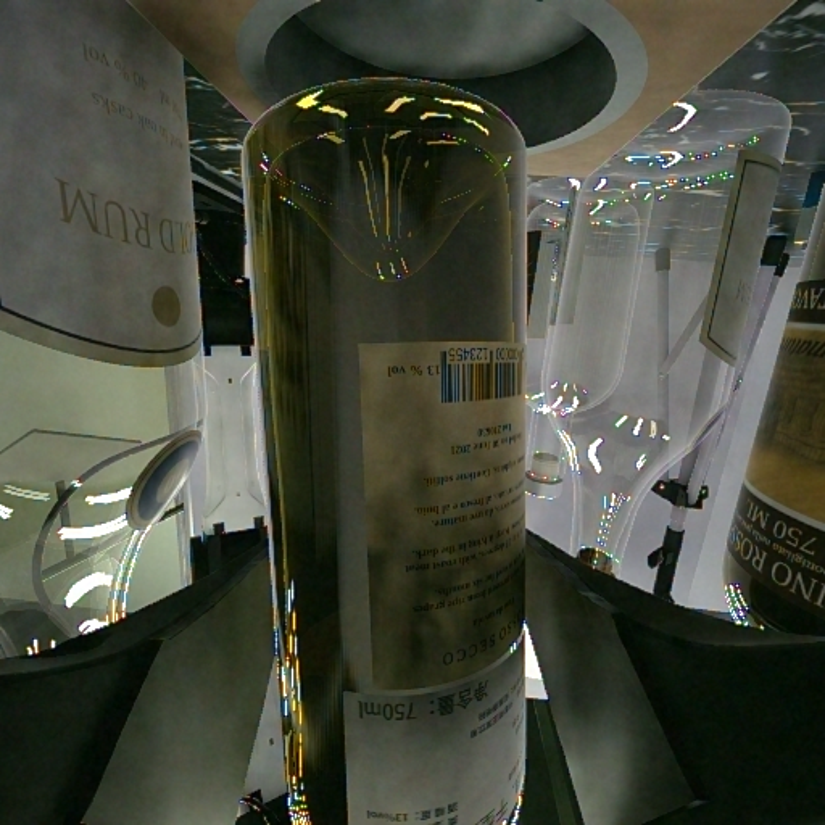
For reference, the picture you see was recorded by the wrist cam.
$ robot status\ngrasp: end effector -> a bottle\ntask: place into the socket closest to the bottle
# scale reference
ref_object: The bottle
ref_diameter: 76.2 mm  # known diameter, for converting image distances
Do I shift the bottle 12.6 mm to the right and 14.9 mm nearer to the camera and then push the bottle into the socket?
No. Swing the bottle's tail end 5.1° to the left and 8.1° further from the camera, pivoting on its leading end. Then make that move, and push it straight in.
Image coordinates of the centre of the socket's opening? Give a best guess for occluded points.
x=437, y=100
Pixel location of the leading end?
x=386, y=158
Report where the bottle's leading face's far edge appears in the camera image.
x=389, y=205
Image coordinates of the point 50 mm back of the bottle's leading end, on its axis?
x=392, y=339
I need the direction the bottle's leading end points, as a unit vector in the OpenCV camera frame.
[-0.03, -0.99, -0.11]
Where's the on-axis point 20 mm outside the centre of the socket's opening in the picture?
x=431, y=191
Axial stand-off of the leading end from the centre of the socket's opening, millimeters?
9.0 mm
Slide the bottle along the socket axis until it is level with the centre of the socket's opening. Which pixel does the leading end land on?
x=387, y=121
